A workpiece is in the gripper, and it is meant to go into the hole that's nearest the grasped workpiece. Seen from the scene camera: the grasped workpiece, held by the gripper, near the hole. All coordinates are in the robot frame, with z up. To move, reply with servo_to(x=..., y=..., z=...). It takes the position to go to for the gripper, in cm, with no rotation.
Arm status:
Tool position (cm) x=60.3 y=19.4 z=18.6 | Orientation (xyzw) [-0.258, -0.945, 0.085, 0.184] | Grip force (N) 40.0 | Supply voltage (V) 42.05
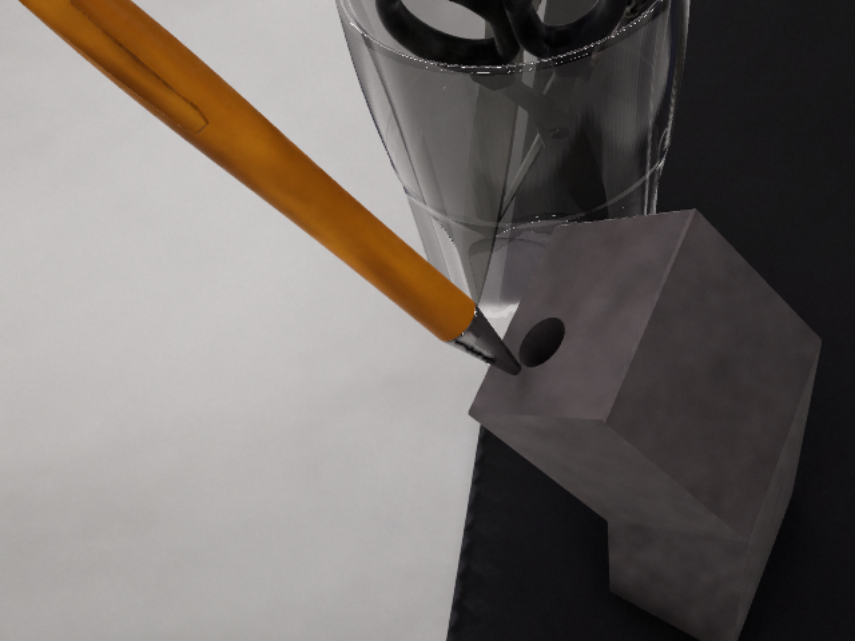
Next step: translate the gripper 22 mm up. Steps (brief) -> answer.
Now at x=60.3 y=19.4 z=18.6
Move by x=0.0 y=0.0 z=2.2
x: 60.3 + 0.0 = 60.3
y: 19.4 + 0.0 = 19.4
z: 18.6 + 2.2 = 20.8
=> servo_to(x=60.3, y=19.4, z=20.8)
